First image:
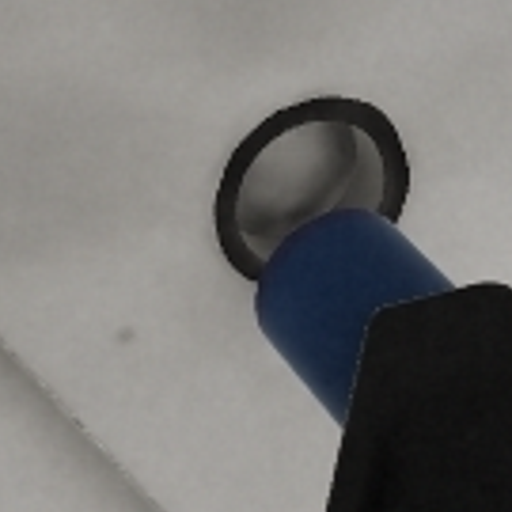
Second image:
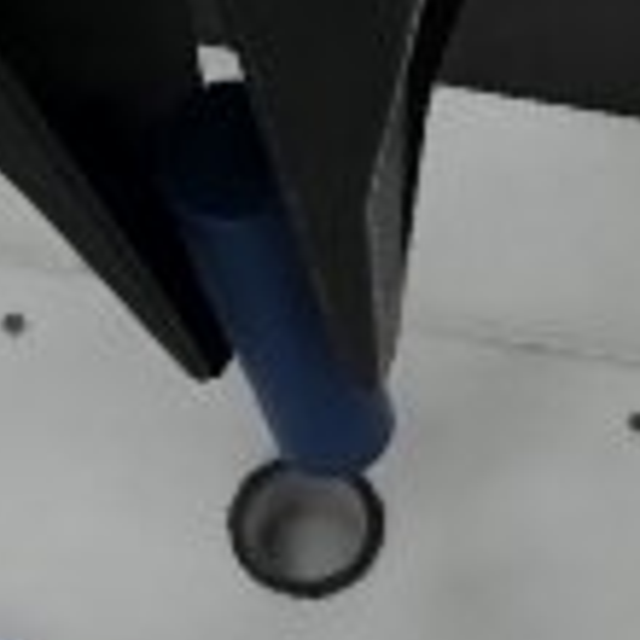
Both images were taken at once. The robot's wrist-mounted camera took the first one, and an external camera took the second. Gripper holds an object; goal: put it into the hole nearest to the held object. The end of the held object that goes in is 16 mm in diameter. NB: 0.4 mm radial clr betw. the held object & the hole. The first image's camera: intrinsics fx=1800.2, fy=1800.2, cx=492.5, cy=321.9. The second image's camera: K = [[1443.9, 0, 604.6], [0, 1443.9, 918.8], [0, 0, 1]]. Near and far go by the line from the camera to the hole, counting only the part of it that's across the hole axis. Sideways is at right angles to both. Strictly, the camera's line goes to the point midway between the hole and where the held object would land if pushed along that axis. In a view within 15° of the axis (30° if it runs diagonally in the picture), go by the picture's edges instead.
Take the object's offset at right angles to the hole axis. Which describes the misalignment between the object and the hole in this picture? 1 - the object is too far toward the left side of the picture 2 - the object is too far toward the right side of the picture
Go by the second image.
2

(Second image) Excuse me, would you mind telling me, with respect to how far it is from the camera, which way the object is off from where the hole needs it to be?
Too far from the camera

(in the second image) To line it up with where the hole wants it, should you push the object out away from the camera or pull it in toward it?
Pull in

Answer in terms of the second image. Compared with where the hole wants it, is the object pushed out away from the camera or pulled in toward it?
Pushed out

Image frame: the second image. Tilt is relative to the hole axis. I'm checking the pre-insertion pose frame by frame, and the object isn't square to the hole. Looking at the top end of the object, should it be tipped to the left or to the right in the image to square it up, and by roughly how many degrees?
To the right, about 4°

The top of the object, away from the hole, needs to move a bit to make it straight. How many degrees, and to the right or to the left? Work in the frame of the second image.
4° to the right

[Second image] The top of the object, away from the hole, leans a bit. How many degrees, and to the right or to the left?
4° to the left
